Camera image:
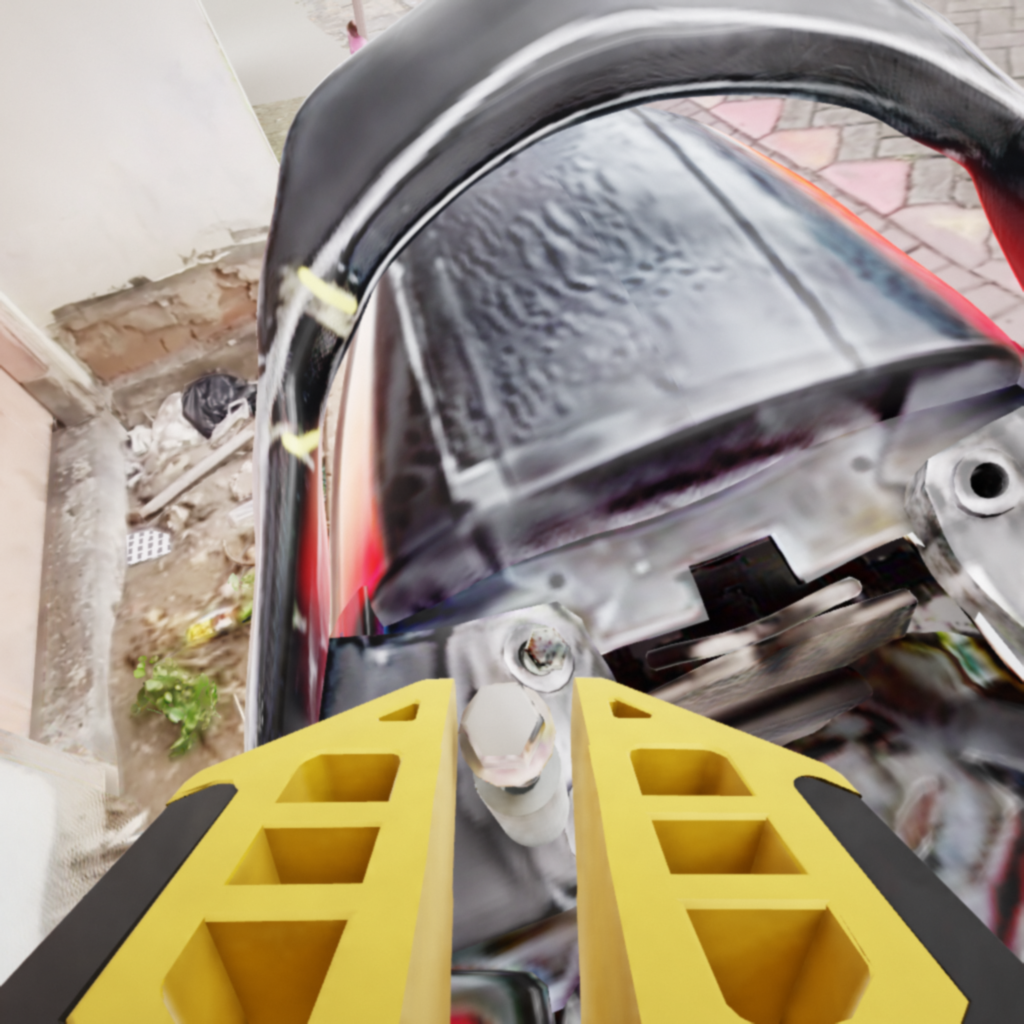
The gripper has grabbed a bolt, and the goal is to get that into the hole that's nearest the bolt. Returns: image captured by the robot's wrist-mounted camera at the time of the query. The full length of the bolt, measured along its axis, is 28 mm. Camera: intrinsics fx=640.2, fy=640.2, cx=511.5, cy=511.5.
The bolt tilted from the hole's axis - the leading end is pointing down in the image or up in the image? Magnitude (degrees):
3 degrees up

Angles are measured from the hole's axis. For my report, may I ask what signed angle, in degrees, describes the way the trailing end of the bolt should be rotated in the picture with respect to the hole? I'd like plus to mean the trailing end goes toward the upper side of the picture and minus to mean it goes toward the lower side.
+3°

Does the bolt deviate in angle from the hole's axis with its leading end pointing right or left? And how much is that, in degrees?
1 degree left
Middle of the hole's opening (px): (516, 767)
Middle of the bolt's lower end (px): (521, 765)
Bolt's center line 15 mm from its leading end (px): (512, 744)
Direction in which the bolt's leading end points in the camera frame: [0.10, 0.53, 0.84]
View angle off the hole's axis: 15 degrees

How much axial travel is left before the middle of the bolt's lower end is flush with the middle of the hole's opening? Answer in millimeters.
Hard to tell when looking along the axis: probably 0 to 11 mm. A look from the side would settle it.
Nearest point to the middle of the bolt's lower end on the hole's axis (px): (515, 764)
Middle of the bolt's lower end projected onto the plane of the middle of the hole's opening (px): (523, 768)
